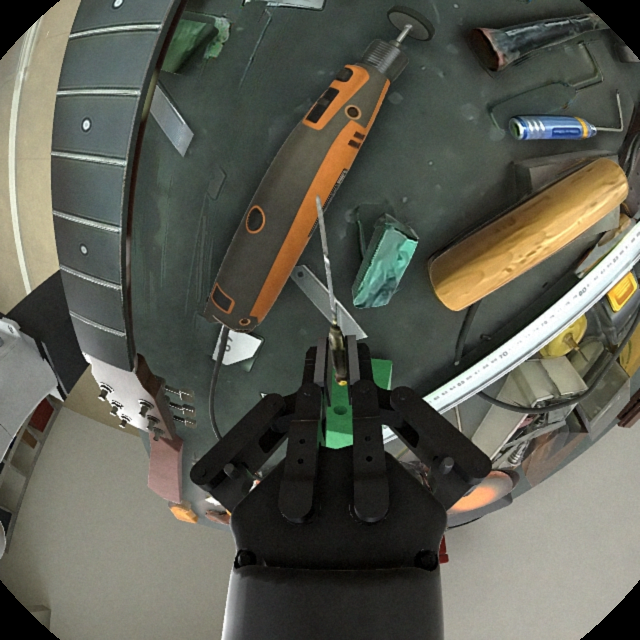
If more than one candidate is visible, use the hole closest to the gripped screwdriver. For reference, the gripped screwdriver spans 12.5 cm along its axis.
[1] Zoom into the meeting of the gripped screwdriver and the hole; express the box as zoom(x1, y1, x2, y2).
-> zoom(290, 330, 390, 430)
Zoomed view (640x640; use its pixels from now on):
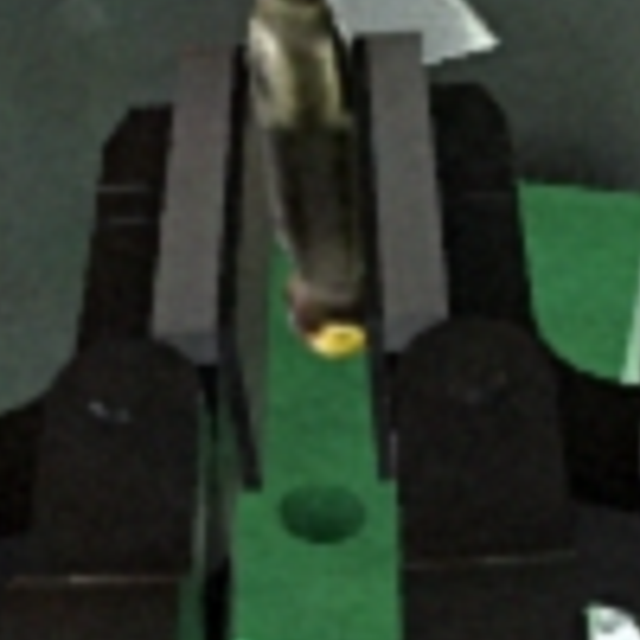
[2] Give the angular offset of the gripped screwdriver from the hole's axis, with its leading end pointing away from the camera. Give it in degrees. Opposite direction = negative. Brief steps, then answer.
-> Leading end at (334, 333)
30 mm back along its center line: (310, 142)
If it were straight, that would be at (313, 125)
The difference has a component of 15.8 px closer to the camera
At about 7.04 px/mm, that's 15.8 / 7.04 = 2.2 mm
Its tail end leans asin(2.2 / 30) = 4° that way, so its leading end points farther from the camera
Answer: 4
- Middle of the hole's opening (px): (321, 512)
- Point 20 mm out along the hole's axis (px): (309, 408)
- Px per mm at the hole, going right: 8.4
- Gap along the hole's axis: 32.3 mm
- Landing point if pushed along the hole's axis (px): (351, 510)
